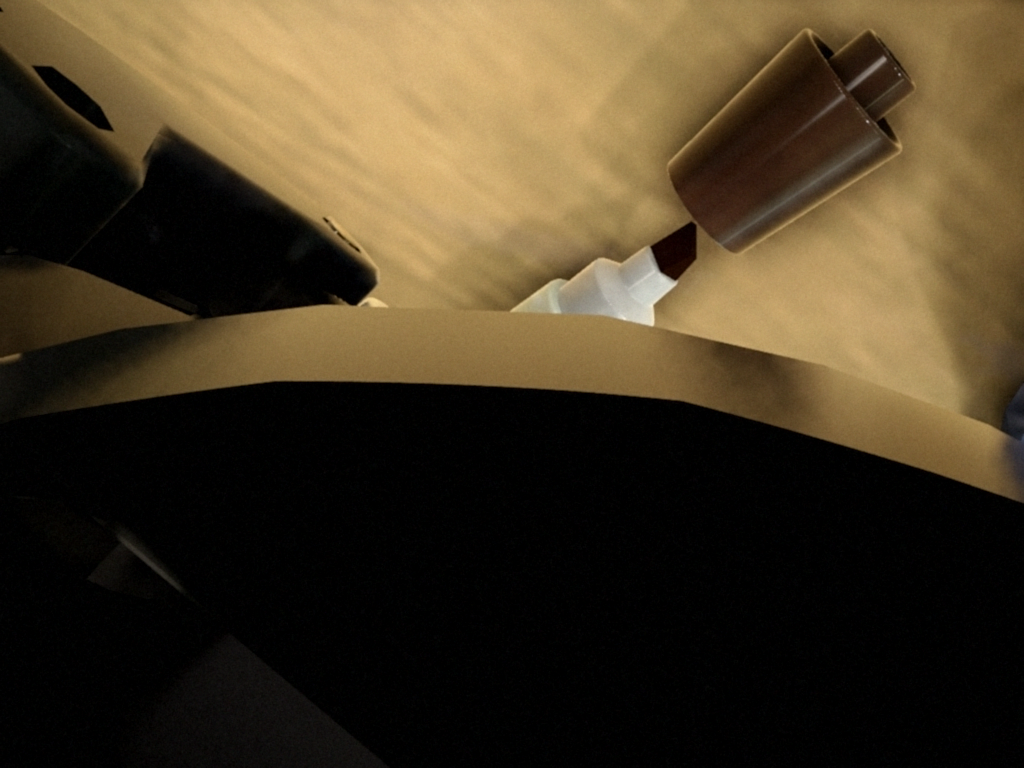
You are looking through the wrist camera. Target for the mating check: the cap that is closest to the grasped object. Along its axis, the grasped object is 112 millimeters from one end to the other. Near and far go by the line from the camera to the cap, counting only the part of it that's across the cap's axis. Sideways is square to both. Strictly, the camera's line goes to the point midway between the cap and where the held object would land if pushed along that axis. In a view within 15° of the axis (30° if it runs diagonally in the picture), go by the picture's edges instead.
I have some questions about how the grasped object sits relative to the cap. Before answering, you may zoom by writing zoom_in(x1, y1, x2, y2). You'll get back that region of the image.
zoom_in(570, 120, 810, 360)
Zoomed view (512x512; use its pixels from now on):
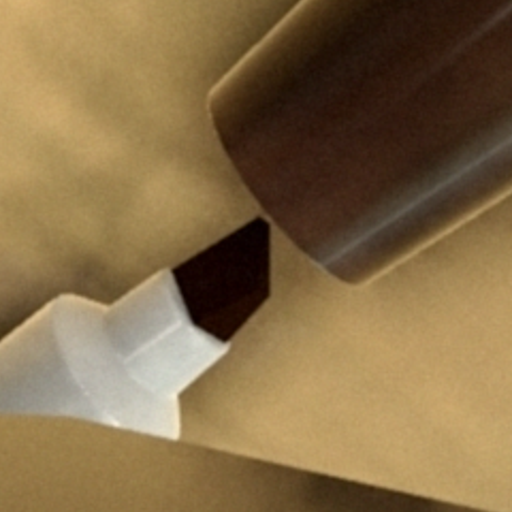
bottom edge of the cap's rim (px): (358, 277)
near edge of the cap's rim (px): (263, 206)
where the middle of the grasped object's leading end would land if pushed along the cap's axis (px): (309, 212)
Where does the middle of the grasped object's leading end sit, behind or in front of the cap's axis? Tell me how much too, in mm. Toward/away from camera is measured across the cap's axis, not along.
0 mm
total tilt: 0°
